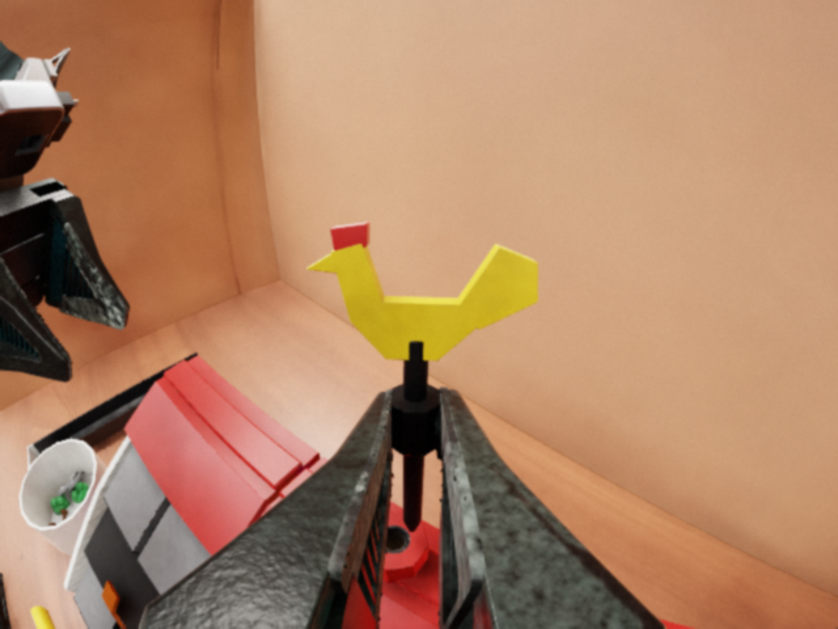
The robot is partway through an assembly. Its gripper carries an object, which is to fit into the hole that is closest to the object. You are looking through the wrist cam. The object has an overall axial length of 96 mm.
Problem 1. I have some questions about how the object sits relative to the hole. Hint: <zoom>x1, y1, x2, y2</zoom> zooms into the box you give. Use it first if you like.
<zoom>330, 440, 470, 580</zoom>
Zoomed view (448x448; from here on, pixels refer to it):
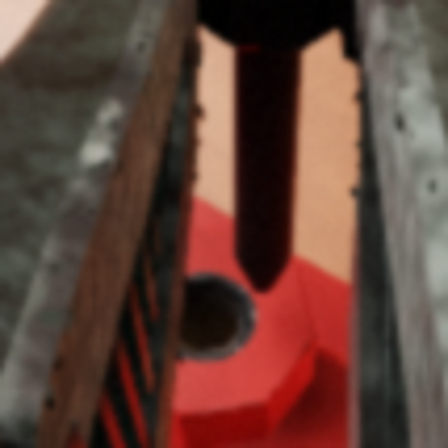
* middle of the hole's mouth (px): (204, 316)
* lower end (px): (262, 285)
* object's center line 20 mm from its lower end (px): (265, 159)
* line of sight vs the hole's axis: 23 degrees
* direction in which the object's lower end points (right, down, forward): [-0.03, 0.95, 0.32]
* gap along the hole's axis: 3.7 mm
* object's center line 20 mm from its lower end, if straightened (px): (262, 200)
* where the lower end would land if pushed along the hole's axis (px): (262, 299)
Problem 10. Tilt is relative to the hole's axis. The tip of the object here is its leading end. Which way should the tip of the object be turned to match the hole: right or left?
Right
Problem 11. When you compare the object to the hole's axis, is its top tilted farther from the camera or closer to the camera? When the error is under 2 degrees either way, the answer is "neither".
farther
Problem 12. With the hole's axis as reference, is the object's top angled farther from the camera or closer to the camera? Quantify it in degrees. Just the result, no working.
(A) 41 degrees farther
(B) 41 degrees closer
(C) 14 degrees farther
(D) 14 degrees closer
C
